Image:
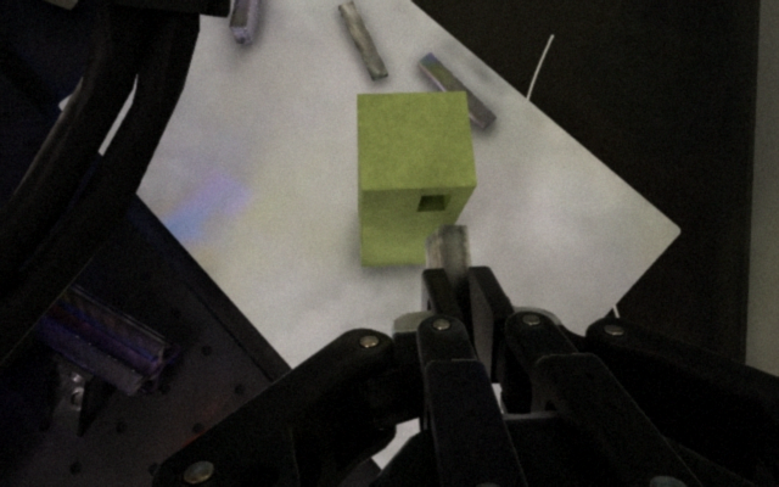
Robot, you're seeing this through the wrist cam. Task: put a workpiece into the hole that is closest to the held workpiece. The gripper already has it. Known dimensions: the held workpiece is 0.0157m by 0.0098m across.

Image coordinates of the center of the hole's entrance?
[433, 203]

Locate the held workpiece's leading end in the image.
[445, 232]

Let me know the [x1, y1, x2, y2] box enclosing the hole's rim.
[416, 194, 452, 211]

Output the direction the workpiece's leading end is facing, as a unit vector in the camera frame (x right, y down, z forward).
[-0.05, -0.93, 0.35]

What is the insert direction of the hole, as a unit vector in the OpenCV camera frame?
[-0.07, -0.96, 0.27]

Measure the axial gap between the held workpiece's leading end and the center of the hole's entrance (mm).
10 mm

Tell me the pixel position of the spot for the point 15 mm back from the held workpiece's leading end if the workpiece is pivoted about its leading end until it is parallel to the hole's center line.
[449, 272]

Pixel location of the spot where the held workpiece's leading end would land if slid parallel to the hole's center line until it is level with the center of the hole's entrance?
[442, 205]

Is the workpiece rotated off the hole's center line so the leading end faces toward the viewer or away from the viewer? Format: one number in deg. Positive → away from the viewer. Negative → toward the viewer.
5

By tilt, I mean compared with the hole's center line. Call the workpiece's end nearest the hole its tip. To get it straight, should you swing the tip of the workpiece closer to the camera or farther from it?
closer

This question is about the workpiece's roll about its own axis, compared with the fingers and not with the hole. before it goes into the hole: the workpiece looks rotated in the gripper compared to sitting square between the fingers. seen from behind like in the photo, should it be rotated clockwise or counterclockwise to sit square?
counterclockwise

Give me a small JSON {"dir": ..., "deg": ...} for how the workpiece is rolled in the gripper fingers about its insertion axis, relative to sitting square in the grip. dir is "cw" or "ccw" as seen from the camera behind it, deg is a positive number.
{"dir": "cw", "deg": 17}

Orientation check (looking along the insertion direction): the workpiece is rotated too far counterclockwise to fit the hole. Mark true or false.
False

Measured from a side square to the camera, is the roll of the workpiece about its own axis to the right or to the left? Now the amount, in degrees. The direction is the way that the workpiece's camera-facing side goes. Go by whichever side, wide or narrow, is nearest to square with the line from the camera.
Right, 26°

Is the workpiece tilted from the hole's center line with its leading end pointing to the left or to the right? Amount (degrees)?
0°

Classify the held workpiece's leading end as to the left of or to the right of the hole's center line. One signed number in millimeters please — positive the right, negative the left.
3

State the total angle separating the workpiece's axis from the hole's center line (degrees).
5°
